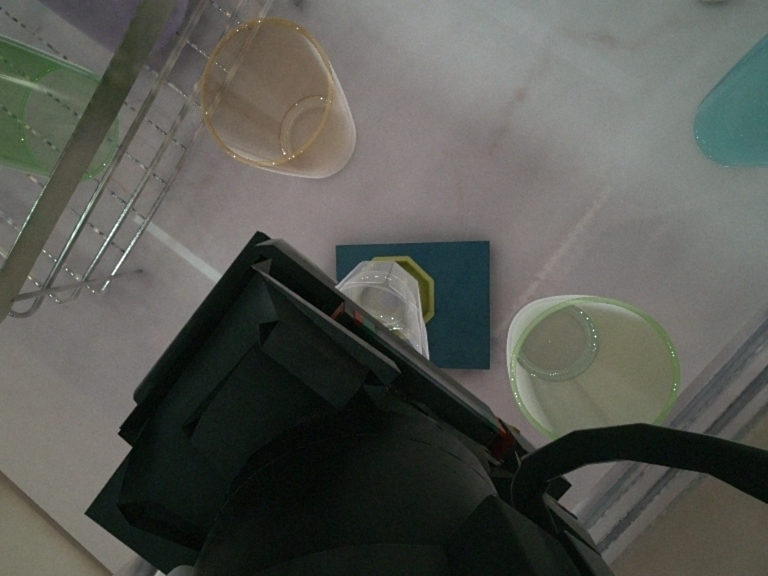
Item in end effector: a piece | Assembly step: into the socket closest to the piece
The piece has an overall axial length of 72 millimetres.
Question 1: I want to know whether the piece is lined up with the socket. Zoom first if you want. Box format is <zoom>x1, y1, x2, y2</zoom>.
<zoom>330, 190, 510, 370</zoom>
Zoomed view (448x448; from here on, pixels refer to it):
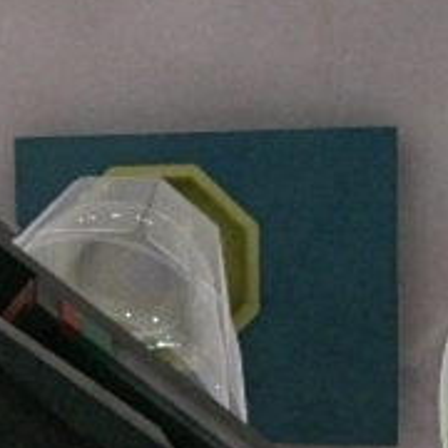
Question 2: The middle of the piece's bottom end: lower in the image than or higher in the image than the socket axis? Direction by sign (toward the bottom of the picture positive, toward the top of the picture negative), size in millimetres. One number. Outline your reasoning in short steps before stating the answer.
Leading end at (127, 262), socket at (155, 269)
Gap along the axis ≈ 26.1 mm
Pushed straight in, it lands at (146, 252)
Its miss has a component of 16.8 px toward the top of the picture
Scale that way ≈ 3.76 px/mm
Offset = 16.8 / 3.76 = 4.5 mm
Answer: -4.5
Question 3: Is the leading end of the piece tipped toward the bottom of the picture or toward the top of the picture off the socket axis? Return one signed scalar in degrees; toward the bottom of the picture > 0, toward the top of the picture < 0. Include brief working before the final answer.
Leading end at (127, 262)
20 mm back along its center line: (113, 303)
If it were straight, that would be at (109, 271)
The difference has a component of 32.3 px toward the bottom of the picture
At about 4.55 px/mm, that's 32.3 / 4.55 = 7.1 mm
Its rear end leans asin(7.1 / 20) = 21° that way, so its leading end points toward the top of the picture
Answer: -21
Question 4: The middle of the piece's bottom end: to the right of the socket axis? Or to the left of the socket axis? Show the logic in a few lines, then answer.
Leading end at (127, 262), socket at (155, 269)
Gap along the axis ≈ 26.1 mm
Pushed straight in, it lands at (146, 252)
Its miss has a component of 8.5 px left
Scale that way ≈ 3.73 px/mm
Offset = 8.5 / 3.73 = 2.3 mm
Answer: Left
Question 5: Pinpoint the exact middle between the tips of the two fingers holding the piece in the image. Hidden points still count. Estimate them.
(67, 413)
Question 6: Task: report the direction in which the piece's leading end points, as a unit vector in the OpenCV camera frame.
[0.15, -0.43, 0.89]
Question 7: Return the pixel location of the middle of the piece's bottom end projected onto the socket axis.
(137, 281)
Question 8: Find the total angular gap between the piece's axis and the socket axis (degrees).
21 deg
